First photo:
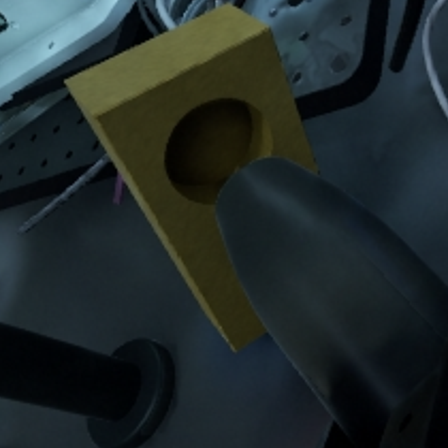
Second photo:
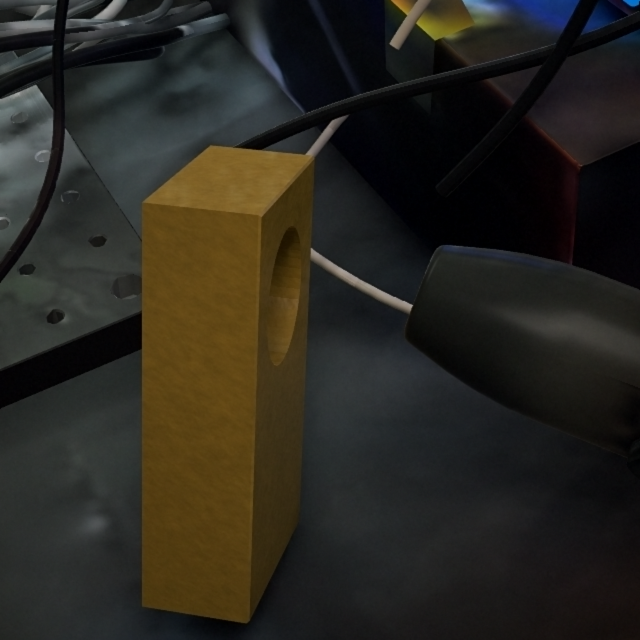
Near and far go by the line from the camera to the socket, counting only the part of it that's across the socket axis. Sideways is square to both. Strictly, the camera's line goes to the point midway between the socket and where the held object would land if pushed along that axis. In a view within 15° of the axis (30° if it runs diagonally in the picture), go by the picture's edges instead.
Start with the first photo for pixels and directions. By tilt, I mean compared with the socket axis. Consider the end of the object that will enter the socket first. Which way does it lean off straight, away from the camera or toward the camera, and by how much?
Toward the camera, 15°

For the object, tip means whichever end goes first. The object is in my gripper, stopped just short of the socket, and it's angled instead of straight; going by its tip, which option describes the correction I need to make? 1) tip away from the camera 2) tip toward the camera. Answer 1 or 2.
1

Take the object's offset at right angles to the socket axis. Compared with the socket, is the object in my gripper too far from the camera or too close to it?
It's too close to the camera.

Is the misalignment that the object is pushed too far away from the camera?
No

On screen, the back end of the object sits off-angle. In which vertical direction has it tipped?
Down
